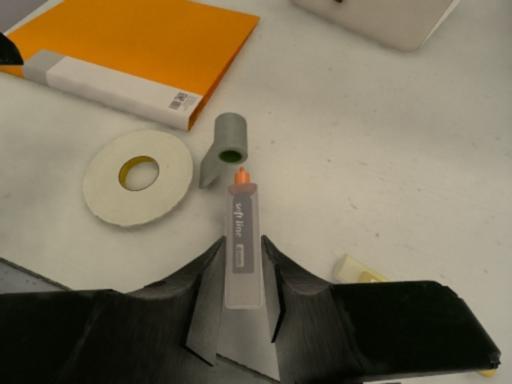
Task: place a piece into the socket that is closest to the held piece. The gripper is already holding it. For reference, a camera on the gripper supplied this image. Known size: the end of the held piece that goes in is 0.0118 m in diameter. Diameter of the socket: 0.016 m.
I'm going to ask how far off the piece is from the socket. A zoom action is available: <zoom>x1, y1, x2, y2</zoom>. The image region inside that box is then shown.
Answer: <zoom>190, 120, 290, 220</zoom>
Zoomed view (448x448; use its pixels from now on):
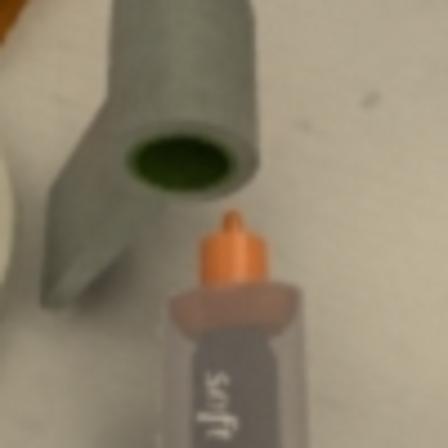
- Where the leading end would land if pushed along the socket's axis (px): (232, 189)
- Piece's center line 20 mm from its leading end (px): (234, 316)
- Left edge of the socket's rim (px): (134, 164)
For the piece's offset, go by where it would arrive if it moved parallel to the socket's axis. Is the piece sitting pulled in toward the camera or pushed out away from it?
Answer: Pushed out away from the camera, 7.8 mm.
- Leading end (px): (233, 211)
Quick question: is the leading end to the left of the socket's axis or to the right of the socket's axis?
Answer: Right
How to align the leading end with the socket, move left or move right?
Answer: Left
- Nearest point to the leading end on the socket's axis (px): (182, 188)
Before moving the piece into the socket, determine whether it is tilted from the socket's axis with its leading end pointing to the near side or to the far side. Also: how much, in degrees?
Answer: Near side, 2 degrees
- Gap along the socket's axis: 4.6 mm
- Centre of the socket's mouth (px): (182, 164)
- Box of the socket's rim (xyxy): [135, 138, 229, 189]
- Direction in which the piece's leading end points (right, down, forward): [-0.04, -0.94, 0.35]
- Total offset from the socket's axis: 11.7 mm
